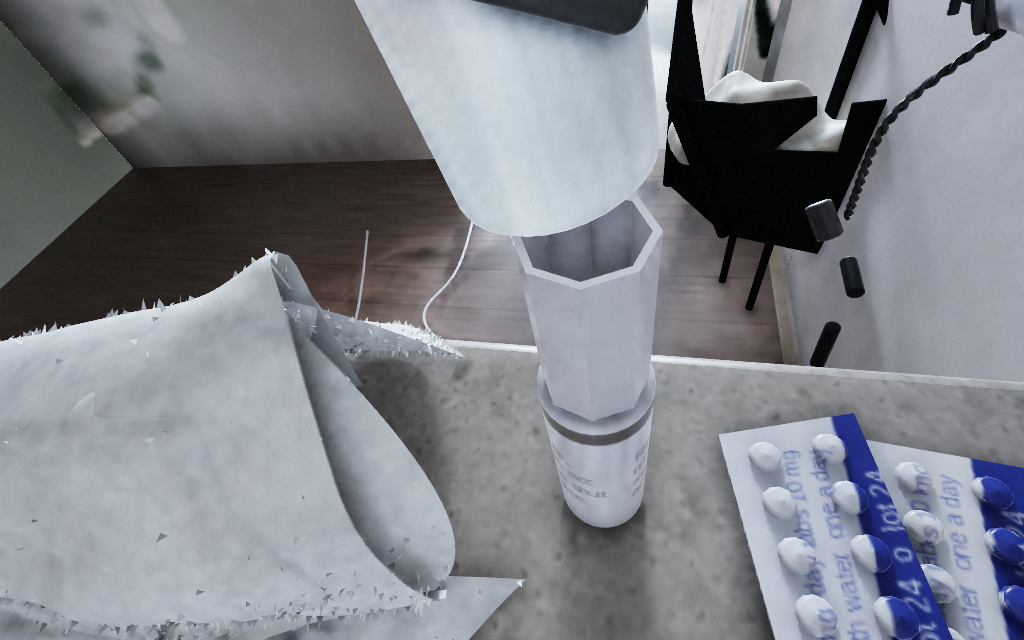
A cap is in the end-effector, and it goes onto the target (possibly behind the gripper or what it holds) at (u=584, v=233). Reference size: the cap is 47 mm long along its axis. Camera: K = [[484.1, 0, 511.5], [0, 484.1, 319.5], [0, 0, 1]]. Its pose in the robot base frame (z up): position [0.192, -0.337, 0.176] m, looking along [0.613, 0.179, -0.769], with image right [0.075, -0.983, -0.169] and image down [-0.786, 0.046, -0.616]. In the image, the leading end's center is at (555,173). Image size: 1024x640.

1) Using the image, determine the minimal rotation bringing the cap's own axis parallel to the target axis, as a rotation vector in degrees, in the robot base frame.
[9, -1, 0]
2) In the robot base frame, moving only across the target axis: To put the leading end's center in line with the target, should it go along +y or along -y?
-y
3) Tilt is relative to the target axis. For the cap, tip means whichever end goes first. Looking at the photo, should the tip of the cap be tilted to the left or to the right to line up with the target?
To the left.
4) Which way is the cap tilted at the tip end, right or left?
Right
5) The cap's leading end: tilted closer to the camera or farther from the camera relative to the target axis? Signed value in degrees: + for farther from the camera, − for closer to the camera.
-1
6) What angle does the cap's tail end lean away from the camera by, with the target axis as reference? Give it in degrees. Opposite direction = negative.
1
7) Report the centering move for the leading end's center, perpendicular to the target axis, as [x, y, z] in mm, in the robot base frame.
[0.2, -3.5, 0.0]
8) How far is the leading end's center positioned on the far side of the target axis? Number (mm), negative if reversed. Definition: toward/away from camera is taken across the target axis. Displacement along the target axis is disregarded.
0
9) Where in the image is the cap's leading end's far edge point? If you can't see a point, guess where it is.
(552,122)
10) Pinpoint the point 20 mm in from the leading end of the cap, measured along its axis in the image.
(513,31)
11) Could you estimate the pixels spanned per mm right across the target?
6.1
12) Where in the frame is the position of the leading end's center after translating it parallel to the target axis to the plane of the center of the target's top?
(563,235)
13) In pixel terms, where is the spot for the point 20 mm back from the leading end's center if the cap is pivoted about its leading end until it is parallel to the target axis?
(538,25)
